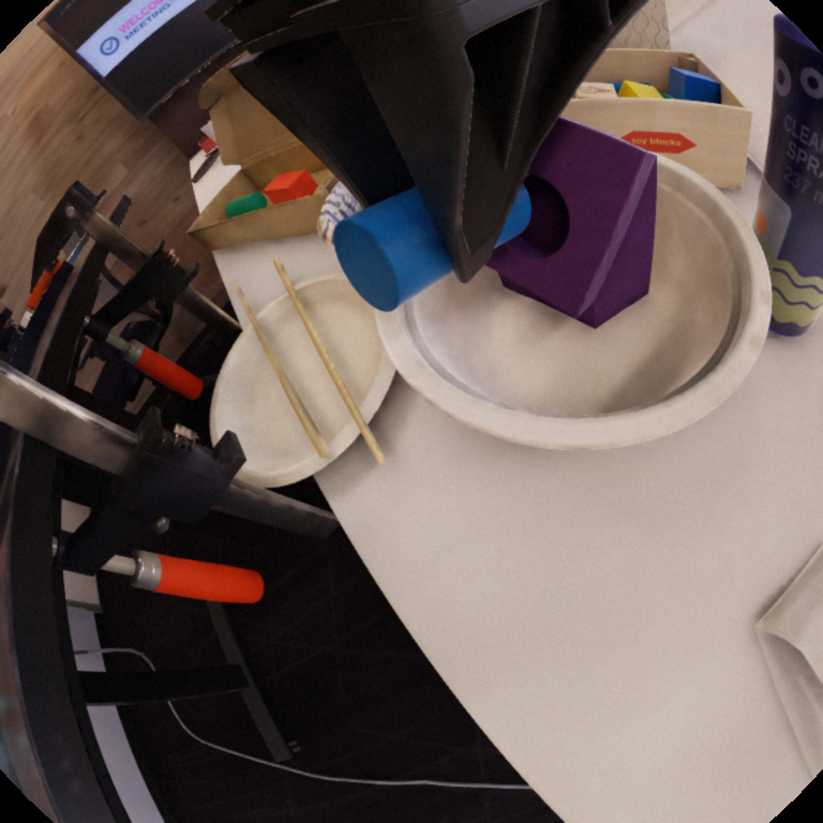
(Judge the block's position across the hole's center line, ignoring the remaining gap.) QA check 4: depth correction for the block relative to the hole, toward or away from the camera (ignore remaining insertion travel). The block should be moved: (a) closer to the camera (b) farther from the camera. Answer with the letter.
a
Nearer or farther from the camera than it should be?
farther
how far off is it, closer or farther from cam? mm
farther, 7.0 mm
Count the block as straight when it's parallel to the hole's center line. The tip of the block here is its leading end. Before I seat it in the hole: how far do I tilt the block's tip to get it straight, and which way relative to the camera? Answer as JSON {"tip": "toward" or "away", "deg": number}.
{"tip": "away", "deg": 10}
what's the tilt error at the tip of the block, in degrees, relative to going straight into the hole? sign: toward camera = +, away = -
+10°
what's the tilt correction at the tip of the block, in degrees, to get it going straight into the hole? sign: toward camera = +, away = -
-10°
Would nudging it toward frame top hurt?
Yes
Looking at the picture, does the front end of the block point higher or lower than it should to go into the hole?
higher
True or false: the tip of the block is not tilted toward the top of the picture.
False
